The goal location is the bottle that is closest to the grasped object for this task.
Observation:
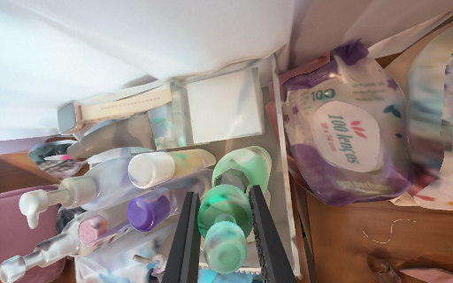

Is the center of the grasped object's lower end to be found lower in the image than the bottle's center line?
Yes
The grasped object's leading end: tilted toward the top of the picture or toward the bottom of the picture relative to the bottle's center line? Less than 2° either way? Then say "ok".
Up
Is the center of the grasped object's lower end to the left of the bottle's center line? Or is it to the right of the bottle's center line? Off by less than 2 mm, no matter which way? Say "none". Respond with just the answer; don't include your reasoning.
none
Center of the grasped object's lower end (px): (225, 207)
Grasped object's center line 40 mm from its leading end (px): (225, 253)
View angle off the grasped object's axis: 28.2°
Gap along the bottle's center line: 13.7 mm
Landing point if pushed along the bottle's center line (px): (230, 200)
